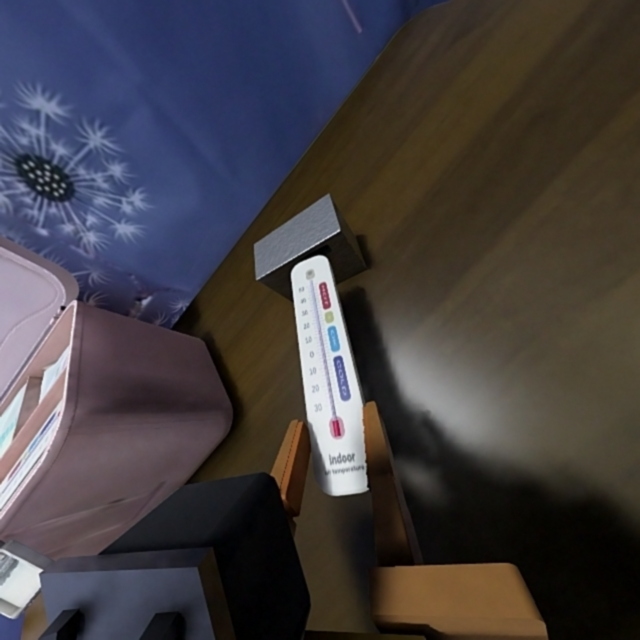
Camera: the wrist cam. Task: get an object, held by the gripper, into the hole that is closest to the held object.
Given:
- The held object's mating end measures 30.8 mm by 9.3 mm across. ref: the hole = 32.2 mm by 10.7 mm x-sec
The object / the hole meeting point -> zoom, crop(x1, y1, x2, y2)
crop(190, 190, 430, 430)
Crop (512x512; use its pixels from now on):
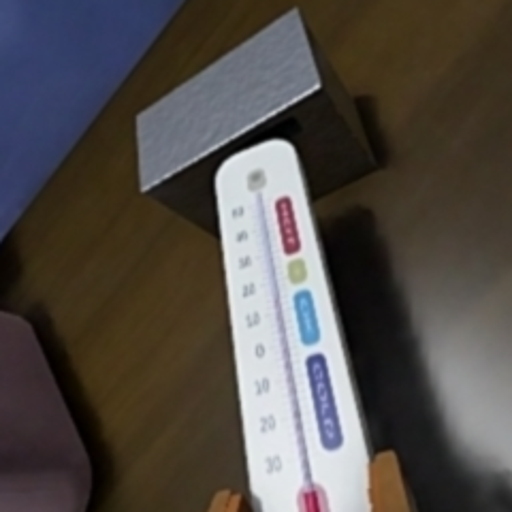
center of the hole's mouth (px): [262, 142]
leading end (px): [255, 154]
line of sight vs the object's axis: 45°
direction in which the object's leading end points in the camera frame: [-0.15, -0.85, 0.51]
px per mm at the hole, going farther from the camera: 1.8
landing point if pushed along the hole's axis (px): [250, 131]
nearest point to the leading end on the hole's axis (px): [267, 164]
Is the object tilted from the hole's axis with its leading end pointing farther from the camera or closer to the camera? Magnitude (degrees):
farther, 4°
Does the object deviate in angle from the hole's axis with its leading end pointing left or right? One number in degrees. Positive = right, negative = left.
+1
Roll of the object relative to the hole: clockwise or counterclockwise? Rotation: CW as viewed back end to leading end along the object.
clockwise
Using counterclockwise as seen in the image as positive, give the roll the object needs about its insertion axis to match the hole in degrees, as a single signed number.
10
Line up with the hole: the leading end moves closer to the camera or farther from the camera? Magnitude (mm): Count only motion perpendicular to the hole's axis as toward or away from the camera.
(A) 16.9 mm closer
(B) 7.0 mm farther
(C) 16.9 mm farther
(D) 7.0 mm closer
B
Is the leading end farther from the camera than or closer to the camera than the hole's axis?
closer
